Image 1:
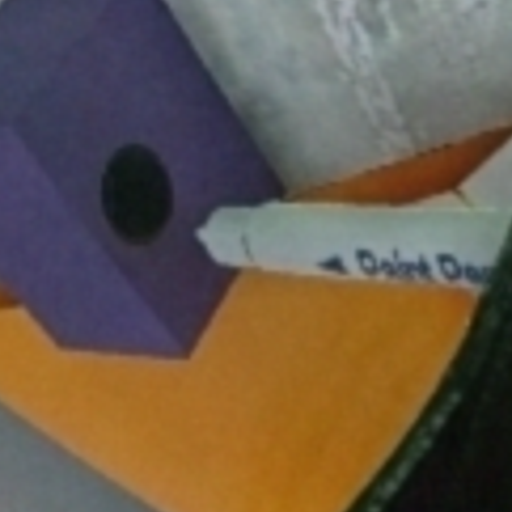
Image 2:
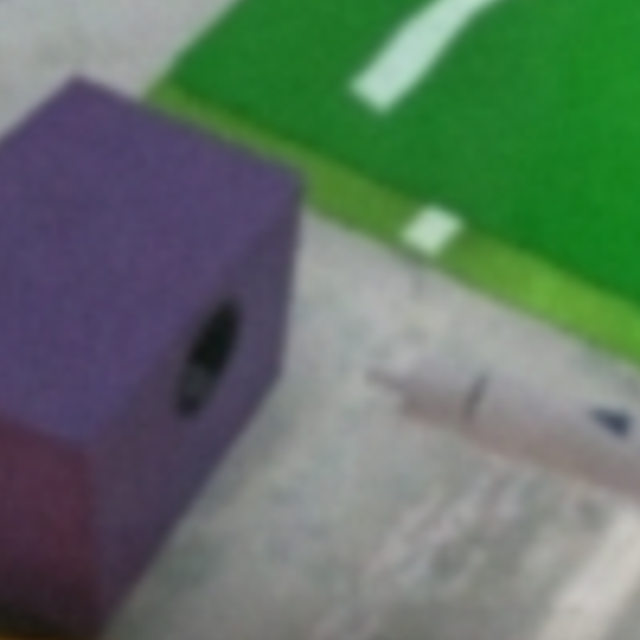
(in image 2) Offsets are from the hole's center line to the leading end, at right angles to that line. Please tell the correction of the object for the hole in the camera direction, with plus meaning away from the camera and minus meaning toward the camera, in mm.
+6 mm

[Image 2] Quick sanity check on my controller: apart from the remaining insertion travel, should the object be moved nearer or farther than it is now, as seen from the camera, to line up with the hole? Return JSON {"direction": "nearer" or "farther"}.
{"direction": "farther"}

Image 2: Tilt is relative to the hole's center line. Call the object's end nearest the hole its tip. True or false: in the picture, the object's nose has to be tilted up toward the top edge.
True

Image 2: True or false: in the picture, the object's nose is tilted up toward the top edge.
False

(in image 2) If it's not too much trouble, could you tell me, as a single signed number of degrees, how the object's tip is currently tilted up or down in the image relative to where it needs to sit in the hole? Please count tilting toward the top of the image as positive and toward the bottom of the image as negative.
-6°

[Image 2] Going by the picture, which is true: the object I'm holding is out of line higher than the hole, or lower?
higher

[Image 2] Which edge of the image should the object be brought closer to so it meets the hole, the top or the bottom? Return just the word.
bottom

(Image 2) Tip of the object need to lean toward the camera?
Yes
